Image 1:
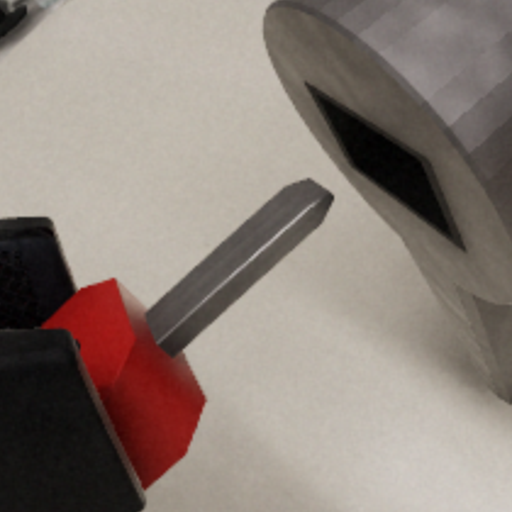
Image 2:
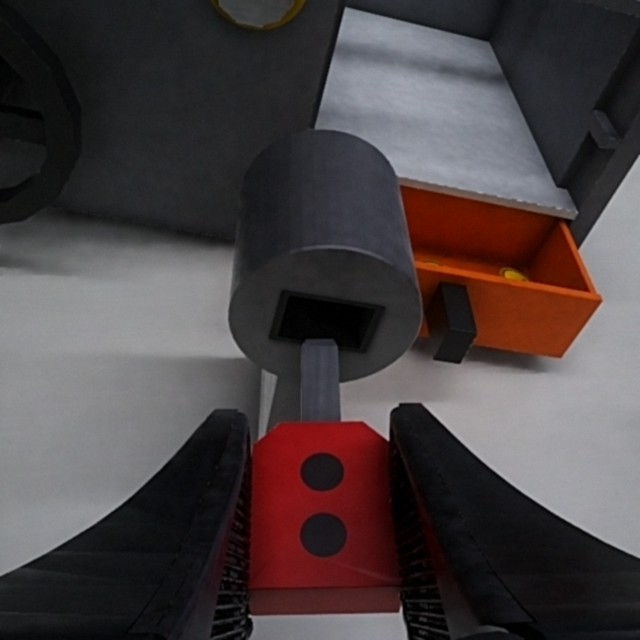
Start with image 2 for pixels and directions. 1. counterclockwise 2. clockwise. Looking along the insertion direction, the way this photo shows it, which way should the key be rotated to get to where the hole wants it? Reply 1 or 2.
2
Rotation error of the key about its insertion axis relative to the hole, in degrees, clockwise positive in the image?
-14
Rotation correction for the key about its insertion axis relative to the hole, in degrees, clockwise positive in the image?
+14
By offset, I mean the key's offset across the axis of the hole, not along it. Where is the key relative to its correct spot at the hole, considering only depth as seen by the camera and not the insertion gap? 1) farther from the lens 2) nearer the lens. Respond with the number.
2
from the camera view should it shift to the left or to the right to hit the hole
to the right
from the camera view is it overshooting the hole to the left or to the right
to the left
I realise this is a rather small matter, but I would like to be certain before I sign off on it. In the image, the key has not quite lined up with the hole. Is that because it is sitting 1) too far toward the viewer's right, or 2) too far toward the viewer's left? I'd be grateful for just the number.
2
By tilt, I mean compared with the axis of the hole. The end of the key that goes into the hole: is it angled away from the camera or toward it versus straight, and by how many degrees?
Toward the camera, 2°
